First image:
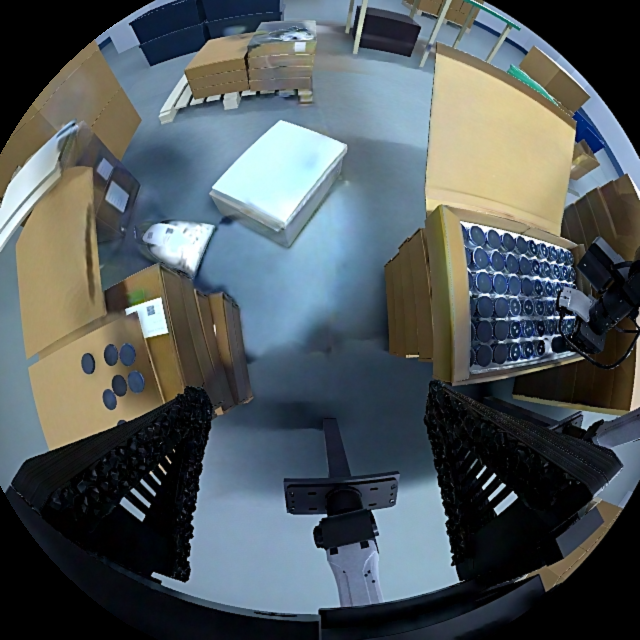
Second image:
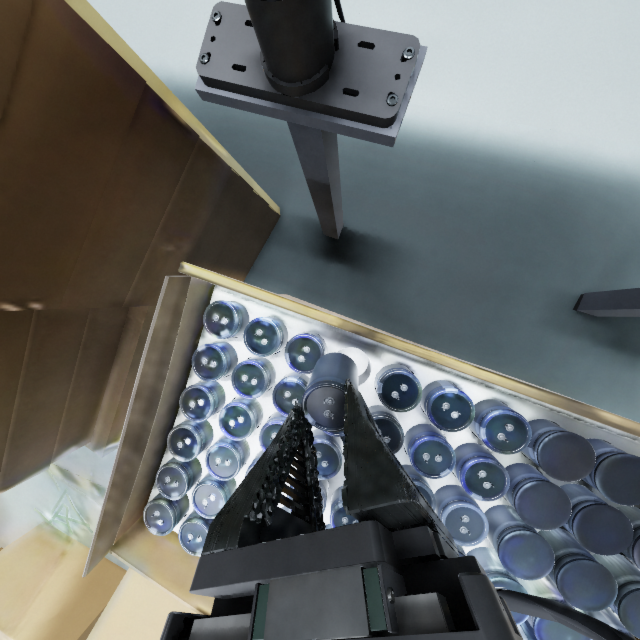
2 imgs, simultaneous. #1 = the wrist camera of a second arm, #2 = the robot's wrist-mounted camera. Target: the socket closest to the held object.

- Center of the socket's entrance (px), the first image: [545, 346]
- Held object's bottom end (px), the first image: [556, 345]
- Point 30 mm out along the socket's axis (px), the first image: [554, 347]
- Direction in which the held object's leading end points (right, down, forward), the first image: [0.03, 0.26, 0.97]
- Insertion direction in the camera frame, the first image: [-0.03, 0.03, 1.00]
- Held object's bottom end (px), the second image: [336, 372]
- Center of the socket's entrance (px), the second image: [351, 367]
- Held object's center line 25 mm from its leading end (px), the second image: [332, 387]
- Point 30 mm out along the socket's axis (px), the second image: [351, 375]

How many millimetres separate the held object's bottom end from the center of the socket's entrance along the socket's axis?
Unclear at this size: roughly 13 to 37 mm. A closer look would settle it.
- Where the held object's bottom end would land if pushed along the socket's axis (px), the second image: [337, 365]
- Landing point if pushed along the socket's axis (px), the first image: [548, 344]

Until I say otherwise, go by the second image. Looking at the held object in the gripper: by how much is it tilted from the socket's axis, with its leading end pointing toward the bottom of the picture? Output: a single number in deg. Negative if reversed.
-13

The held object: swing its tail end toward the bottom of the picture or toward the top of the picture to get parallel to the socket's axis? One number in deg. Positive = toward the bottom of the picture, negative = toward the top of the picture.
-13

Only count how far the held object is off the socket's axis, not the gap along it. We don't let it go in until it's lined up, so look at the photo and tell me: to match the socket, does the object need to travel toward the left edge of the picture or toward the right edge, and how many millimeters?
Toward the right edge, 13.0 mm

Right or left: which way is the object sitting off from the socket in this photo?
left

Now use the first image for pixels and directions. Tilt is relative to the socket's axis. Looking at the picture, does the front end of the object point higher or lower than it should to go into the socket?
lower

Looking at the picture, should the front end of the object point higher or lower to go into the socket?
higher

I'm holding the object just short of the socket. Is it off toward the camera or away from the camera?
It's off away from the camera.

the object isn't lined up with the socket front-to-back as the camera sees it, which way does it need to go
forward, toward the camera
